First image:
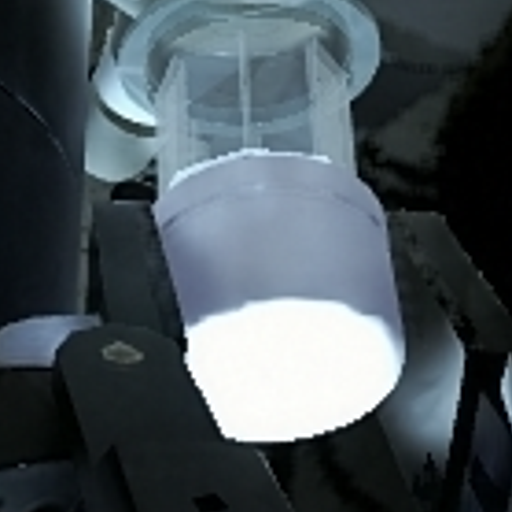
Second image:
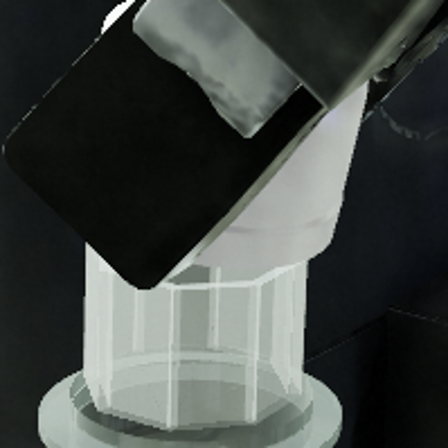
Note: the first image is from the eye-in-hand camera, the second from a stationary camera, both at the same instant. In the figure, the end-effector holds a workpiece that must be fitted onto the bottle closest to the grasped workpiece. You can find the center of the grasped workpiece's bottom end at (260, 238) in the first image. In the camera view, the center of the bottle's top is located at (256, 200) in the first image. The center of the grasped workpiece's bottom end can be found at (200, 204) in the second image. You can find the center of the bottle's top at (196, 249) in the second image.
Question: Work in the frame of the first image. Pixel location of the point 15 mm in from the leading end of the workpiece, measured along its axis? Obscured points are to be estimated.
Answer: (272, 340)
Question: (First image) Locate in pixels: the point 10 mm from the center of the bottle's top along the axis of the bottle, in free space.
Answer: (261, 274)
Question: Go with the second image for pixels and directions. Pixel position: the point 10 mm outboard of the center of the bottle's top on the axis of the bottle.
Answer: (199, 164)
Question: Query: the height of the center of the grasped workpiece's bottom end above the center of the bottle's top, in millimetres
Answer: 5 mm
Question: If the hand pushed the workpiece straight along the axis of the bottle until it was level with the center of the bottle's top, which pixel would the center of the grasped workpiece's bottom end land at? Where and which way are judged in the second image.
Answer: (199, 250)
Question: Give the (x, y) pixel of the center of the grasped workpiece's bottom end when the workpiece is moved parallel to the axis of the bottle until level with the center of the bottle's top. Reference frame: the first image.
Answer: (258, 199)
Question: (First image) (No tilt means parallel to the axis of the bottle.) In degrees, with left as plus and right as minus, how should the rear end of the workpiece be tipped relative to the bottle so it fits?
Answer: +3°
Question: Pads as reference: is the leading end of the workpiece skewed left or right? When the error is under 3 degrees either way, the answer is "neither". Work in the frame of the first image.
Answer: neither
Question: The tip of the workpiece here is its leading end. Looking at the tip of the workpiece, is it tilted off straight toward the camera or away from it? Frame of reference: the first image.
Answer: Away
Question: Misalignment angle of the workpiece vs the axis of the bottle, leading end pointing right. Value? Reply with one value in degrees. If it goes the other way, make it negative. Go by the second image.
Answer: -11
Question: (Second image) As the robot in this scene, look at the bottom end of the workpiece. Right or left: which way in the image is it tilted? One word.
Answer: left
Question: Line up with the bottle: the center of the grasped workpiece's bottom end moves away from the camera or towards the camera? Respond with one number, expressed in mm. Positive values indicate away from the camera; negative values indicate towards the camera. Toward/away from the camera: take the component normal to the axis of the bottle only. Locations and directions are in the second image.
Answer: 0
